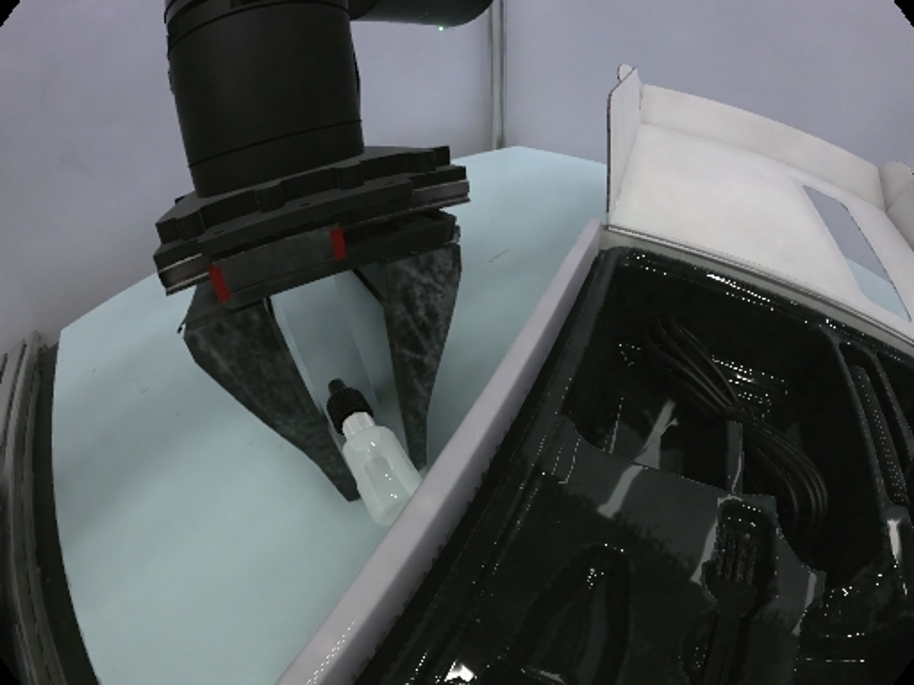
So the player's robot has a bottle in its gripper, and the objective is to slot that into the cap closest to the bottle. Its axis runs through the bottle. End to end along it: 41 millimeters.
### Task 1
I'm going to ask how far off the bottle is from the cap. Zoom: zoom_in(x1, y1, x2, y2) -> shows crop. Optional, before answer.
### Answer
zoom_in(280, 350, 460, 530)
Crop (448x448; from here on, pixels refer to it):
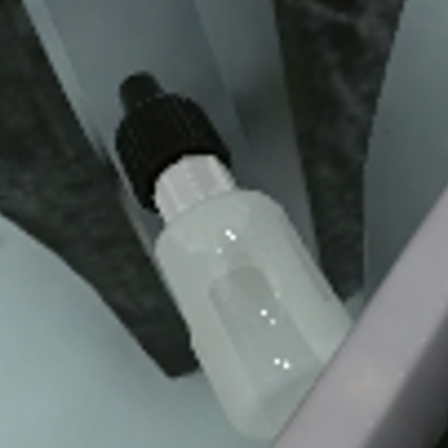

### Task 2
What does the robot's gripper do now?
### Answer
It's lined up and straight, so guide it straight in.

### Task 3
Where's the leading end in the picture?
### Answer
(190, 184)

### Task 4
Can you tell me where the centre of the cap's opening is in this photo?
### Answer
(186, 180)

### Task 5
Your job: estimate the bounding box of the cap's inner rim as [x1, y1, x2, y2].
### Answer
[144, 147, 227, 212]

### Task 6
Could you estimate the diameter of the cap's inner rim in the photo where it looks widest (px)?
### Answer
89 px

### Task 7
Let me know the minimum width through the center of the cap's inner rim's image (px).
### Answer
59 px

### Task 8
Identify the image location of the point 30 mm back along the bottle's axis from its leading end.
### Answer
(272, 336)

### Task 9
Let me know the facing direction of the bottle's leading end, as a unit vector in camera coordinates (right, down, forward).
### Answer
[-0.52, -0.55, 0.66]

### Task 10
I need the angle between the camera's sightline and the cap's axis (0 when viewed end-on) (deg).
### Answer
49 degrees

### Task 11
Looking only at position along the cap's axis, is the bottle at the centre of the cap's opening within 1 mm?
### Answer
yes

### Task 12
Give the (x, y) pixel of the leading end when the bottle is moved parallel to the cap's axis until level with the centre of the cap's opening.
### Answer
(189, 181)
